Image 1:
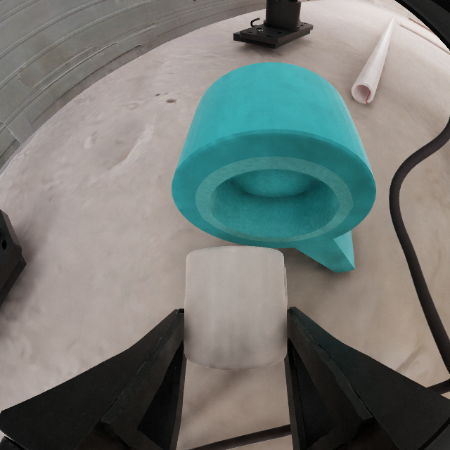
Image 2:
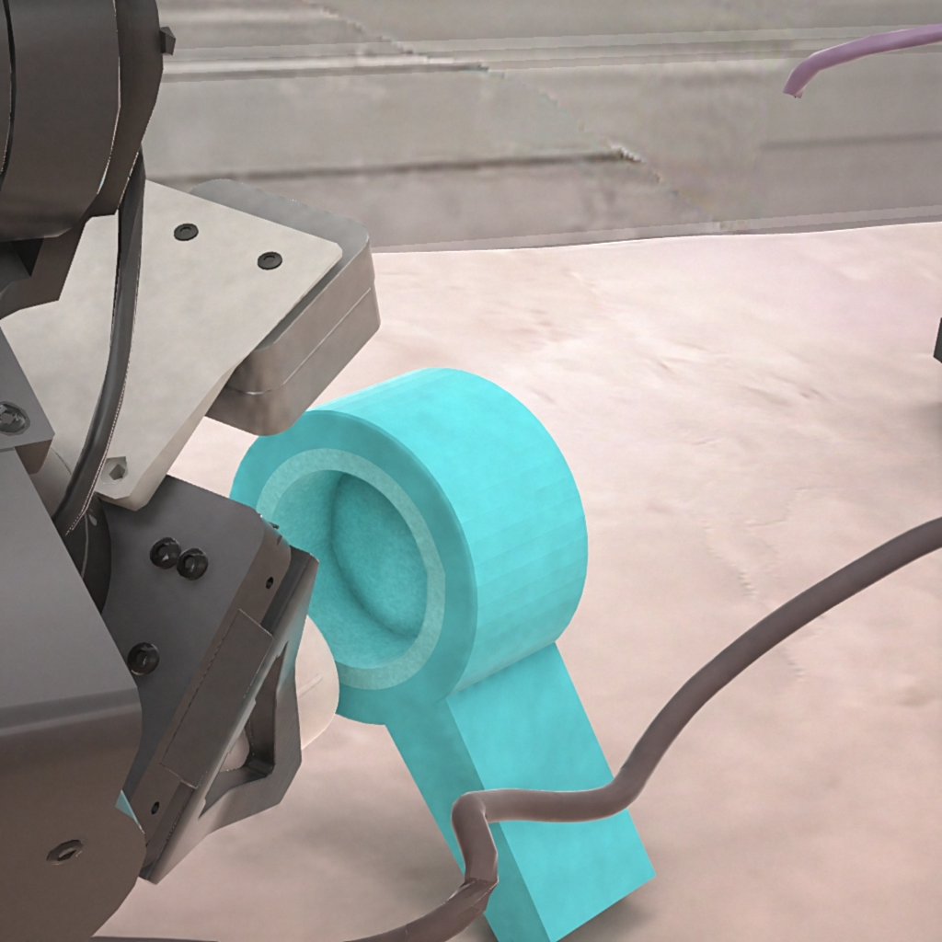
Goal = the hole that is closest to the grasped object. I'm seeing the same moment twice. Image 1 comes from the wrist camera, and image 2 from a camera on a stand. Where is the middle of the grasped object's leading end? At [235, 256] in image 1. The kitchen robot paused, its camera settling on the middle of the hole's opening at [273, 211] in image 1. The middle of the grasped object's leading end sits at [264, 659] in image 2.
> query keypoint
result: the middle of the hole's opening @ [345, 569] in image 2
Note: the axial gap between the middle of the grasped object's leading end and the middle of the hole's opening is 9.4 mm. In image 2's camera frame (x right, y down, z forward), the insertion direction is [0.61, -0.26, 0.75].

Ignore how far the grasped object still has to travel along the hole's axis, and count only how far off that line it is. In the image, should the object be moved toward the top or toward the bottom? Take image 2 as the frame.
Top
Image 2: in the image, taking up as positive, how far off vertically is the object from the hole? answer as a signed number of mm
-11 mm
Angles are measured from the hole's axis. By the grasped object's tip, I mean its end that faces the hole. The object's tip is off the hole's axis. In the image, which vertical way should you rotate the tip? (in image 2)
Down
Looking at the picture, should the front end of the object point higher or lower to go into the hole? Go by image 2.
lower
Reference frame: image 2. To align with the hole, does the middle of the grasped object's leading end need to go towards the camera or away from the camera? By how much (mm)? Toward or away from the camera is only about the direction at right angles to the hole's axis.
Towards, 25 mm
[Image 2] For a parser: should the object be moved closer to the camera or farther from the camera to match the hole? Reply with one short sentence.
It should be moved closer to the camera.
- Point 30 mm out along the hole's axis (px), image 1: [270, 298]
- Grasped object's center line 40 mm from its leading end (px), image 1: [235, 349]
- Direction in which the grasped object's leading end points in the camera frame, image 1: [0.00, -0.95, 0.32]
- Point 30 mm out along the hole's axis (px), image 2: [254, 610]
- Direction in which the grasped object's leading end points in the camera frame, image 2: [0.53, -0.41, 0.74]
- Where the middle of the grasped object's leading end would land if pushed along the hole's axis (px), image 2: [292, 646]
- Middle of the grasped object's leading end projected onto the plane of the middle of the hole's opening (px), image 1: [237, 236]
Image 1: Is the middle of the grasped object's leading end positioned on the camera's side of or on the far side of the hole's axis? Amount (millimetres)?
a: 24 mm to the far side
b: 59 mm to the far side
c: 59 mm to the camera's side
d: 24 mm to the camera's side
a
